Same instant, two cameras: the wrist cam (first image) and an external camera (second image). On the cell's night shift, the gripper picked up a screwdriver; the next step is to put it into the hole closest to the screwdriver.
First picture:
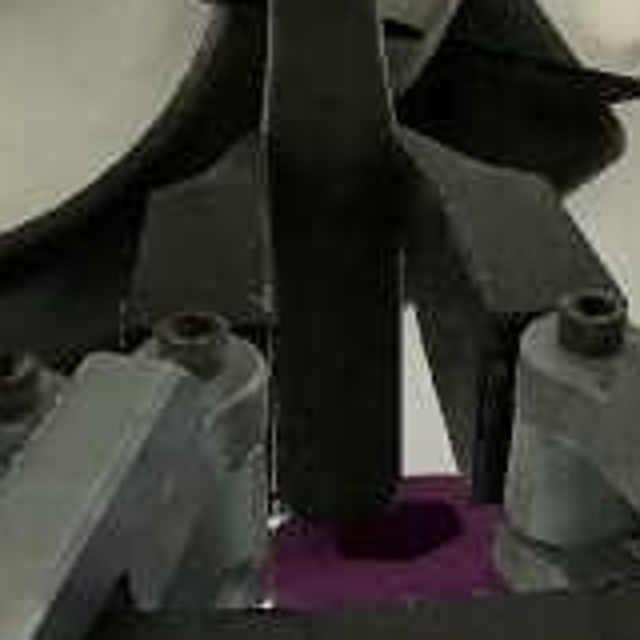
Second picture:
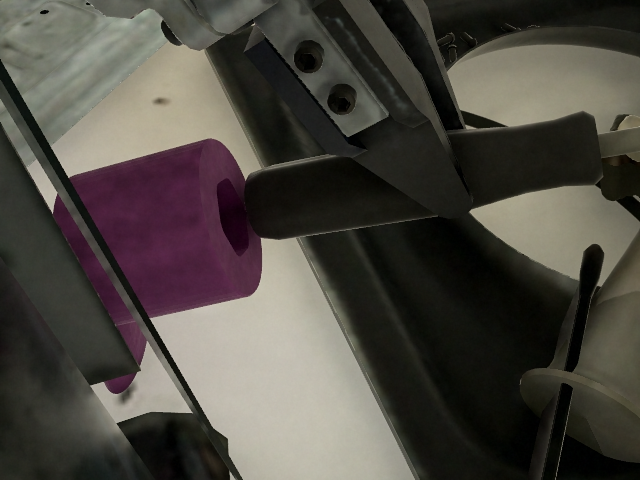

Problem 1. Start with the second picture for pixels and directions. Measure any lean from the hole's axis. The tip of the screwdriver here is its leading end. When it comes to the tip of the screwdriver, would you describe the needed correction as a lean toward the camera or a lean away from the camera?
Toward
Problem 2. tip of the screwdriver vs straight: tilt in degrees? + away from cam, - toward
+7°
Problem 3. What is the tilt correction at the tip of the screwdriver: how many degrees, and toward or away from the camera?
7° toward the camera
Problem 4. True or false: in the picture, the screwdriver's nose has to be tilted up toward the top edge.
False
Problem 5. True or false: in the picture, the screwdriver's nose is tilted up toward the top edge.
True
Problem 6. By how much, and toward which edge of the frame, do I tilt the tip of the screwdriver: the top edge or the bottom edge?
4° toward the bottom edge
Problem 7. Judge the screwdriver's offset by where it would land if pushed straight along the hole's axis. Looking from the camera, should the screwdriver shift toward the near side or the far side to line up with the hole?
Near side
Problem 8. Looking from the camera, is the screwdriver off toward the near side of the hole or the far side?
Far side
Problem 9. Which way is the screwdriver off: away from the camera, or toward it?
away
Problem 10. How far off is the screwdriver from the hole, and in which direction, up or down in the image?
1 mm up
